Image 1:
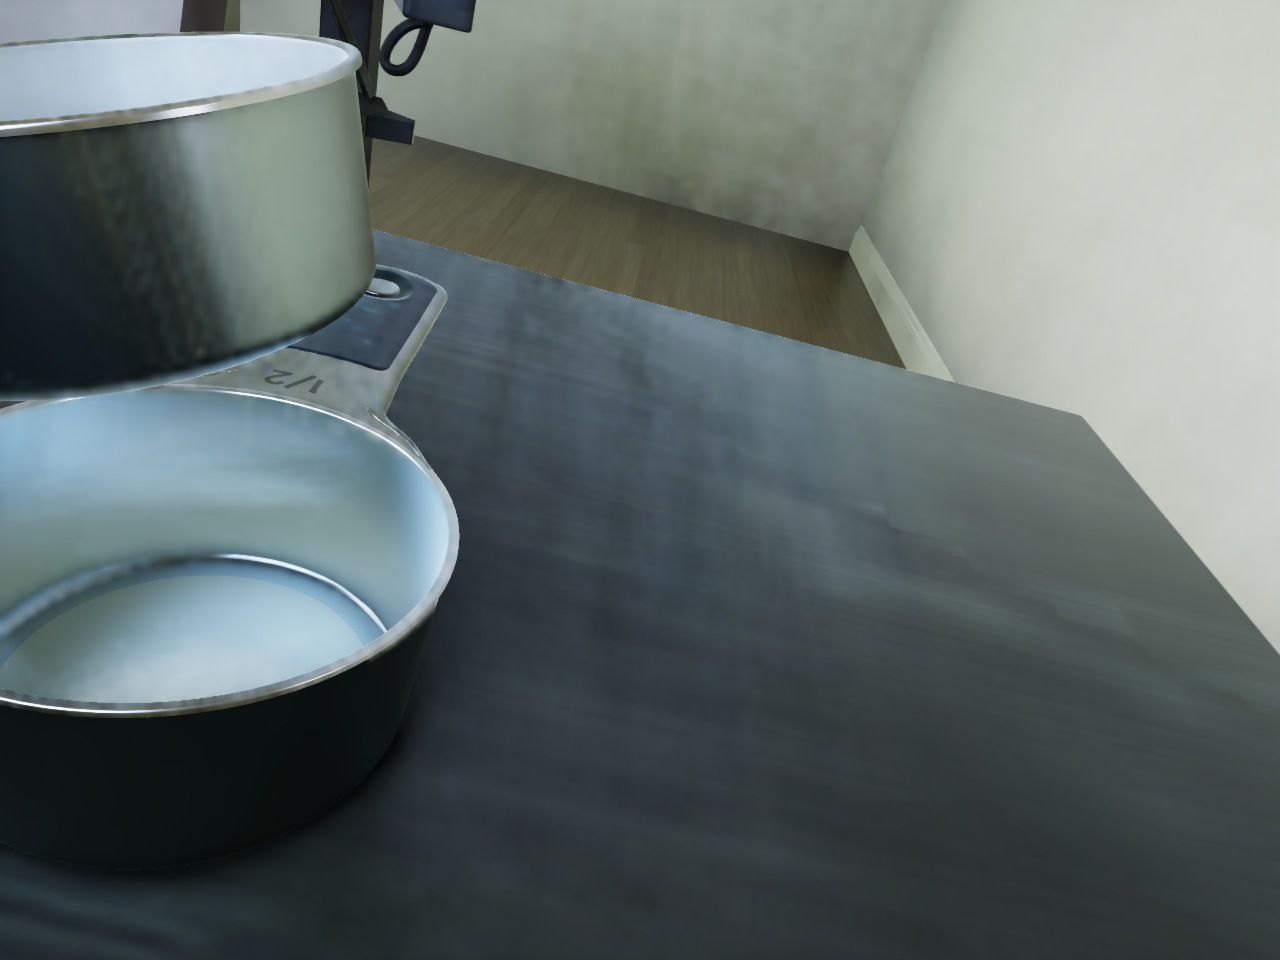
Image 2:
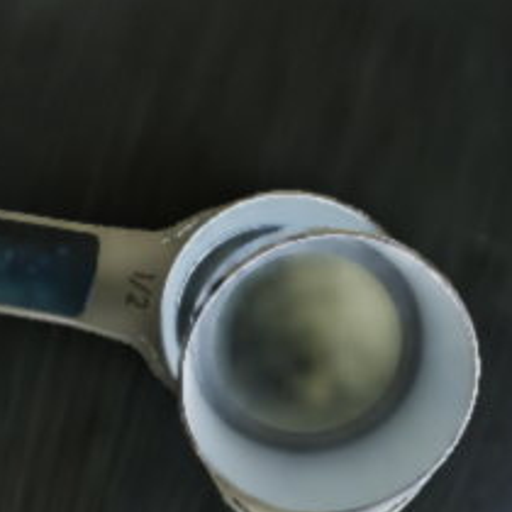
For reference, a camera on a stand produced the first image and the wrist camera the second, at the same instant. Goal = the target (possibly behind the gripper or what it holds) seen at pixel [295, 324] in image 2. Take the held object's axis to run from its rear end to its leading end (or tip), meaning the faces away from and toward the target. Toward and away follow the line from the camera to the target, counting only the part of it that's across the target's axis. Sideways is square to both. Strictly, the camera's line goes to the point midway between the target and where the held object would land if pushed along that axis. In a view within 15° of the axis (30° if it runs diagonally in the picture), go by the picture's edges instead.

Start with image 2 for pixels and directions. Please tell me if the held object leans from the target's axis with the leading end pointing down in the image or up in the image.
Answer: up

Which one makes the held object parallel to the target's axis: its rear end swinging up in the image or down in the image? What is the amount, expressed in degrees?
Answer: 15 degrees up

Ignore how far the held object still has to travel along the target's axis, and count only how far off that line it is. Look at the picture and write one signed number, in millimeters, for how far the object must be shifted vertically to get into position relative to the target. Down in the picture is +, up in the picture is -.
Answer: -4.3 mm

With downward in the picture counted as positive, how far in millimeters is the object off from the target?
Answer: +4.3 mm

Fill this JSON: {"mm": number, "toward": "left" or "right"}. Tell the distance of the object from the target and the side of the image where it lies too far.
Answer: {"mm": 2.3, "toward": "left"}
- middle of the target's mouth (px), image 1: (189, 508)
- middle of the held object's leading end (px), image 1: (150, 301)
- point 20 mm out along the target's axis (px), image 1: (186, 378)
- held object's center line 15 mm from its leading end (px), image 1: (106, 174)
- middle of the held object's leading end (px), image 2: (309, 344)
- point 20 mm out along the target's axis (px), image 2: (311, 325)
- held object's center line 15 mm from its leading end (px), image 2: (323, 366)
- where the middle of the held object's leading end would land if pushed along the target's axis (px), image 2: (286, 340)
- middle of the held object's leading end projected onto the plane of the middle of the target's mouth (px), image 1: (159, 496)
